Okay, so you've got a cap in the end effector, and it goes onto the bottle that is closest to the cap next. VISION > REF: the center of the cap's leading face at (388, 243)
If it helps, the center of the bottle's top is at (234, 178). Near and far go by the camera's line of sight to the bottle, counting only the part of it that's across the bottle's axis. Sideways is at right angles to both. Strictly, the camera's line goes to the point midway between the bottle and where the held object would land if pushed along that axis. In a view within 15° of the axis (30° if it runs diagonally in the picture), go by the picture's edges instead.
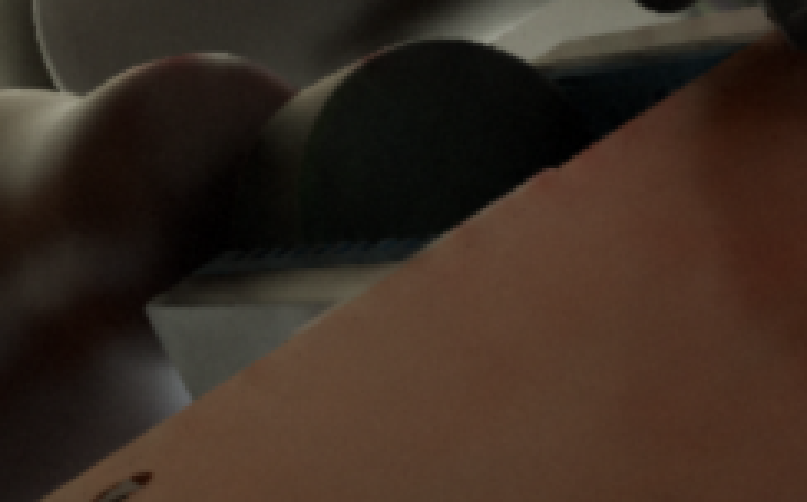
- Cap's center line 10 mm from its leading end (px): (441, 222)
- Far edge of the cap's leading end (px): (517, 166)
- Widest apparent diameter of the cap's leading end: 353 px
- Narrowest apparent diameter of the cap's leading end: 304 px
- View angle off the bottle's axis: 29°
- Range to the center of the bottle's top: 36.2 cm
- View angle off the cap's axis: 30°
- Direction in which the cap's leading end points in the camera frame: [-0.39, 0.24, 0.89]
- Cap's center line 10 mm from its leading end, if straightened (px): (439, 215)
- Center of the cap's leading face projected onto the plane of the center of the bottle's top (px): (371, 252)

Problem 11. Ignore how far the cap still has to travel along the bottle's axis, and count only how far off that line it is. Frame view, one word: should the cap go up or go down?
up

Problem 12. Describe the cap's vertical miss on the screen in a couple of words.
Too far down

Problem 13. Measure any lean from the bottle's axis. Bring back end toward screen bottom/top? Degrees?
Toward screen top, 3°

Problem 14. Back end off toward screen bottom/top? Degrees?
Toward screen bottom, 3°

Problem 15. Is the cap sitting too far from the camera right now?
Yes

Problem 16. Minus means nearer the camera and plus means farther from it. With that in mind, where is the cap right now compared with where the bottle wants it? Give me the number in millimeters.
+8.3 mm
